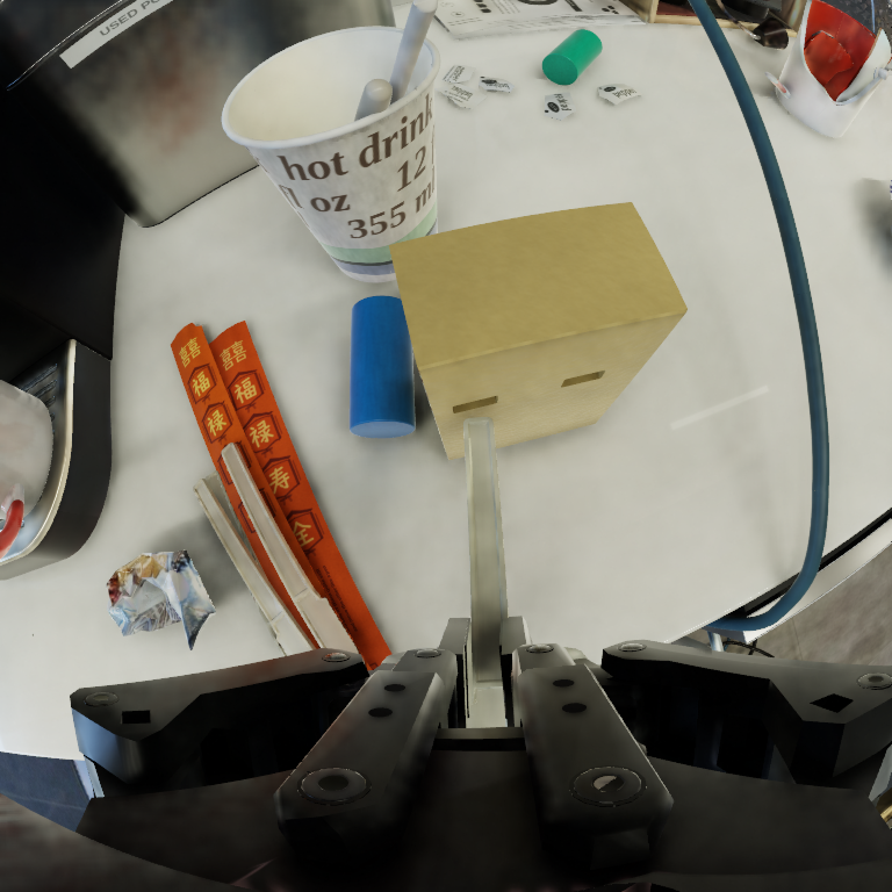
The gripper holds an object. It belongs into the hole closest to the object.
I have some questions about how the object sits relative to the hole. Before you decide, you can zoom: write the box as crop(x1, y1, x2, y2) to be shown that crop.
crop(400, 380, 580, 560)
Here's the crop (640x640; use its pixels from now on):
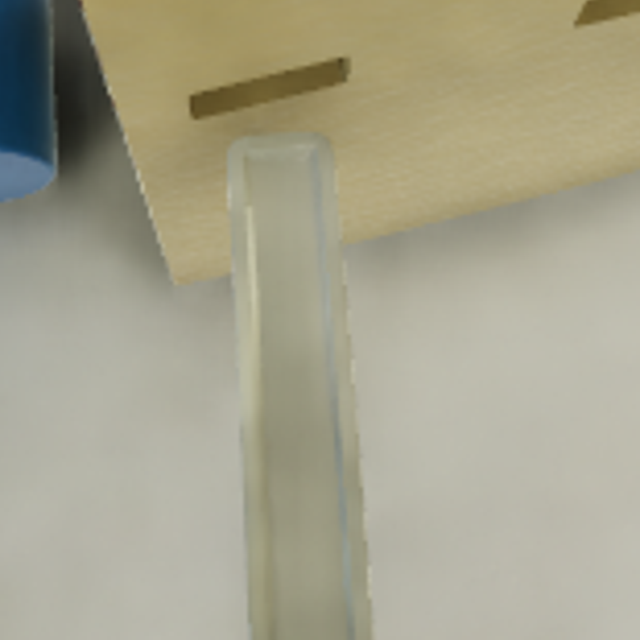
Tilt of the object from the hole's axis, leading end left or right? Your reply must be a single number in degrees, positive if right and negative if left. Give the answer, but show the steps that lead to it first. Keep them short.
Leading end at (279, 137)
30 mm back along its center line: (301, 475)
If it were straight, that would be at (365, 465)
The difference has a component of 64.7 px left
At about 11.71 px/mm, that's 64.7 / 11.71 = 5.5 mm
Its rear end leans asin(5.5 / 30) = 11° that way, so its leading end points right
Final answer: 11
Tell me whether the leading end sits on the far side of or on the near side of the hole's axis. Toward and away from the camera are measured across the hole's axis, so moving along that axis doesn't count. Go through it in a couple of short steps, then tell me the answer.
Leading end at (279, 137), hole at (269, 88)
Gap along the axis ≈ 3.1 mm
Pushed straight in, it lands at (270, 105)
Its miss has a component of 16.3 px to the far side
Scale that way ≈ 3.42 px/mm
Offset = 16.3 / 3.42 = 4.8 mm
Final answer: Far side
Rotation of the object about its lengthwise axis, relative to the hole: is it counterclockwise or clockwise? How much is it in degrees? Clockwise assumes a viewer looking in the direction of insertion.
Counterclockwise, 1°
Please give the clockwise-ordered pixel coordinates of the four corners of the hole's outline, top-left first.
(187, 95), (351, 55), (348, 82), (192, 121)
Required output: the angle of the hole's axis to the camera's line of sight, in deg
72°
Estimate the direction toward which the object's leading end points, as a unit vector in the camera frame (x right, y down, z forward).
[-0.05, -0.97, 0.23]
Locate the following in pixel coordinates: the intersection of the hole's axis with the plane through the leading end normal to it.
(278, 122)
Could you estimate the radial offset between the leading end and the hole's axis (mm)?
4.8 mm
